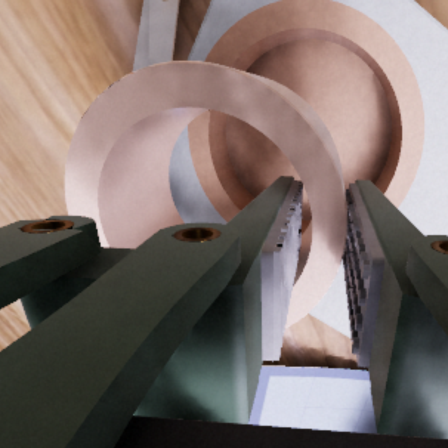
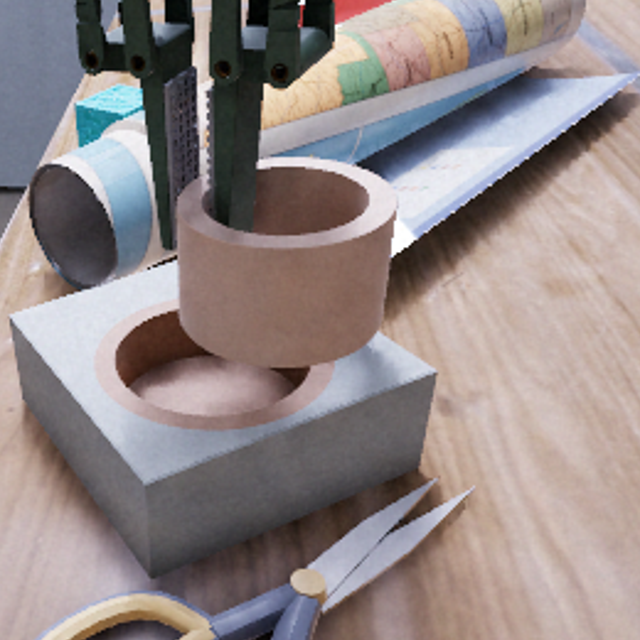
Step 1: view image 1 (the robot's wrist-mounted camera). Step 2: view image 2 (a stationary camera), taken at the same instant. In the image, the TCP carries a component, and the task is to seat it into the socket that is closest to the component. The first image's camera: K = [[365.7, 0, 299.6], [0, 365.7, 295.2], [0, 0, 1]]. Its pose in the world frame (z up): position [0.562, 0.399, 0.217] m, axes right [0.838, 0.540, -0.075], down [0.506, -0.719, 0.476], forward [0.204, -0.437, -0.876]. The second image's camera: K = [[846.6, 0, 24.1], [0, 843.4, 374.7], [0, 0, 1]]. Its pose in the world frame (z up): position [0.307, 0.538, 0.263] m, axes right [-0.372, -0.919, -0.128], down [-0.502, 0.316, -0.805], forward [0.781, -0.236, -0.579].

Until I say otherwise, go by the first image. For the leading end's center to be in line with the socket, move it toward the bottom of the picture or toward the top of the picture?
up

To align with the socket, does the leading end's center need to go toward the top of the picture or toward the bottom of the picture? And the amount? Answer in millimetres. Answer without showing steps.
up, 13.8 mm

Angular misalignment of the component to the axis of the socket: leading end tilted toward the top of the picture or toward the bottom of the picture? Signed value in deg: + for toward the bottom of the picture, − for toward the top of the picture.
0.0

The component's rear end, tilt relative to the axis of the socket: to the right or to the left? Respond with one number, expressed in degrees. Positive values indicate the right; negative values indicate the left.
-0.1

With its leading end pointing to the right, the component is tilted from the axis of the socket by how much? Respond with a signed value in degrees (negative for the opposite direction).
0.1

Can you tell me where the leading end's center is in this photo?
(243, 188)

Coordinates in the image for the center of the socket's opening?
(303, 146)

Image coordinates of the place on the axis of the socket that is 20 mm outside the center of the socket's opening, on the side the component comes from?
(300, 152)

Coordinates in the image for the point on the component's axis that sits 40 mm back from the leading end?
(215, 217)

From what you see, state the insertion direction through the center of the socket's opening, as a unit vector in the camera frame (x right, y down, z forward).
[0.07, -0.48, 0.88]

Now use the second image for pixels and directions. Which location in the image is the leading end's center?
(277, 311)

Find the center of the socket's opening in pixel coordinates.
(210, 355)

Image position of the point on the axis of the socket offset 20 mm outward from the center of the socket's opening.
(210, 315)

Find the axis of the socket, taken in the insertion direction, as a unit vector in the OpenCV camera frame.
[0.13, 0.81, 0.58]

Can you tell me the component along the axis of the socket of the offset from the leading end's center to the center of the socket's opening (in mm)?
19.6 mm

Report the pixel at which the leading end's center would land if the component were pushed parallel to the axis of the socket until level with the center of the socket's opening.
(275, 351)

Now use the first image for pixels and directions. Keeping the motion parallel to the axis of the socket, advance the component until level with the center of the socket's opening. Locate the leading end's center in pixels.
(252, 179)

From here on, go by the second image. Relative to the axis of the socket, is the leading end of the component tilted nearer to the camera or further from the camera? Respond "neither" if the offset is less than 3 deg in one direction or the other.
neither
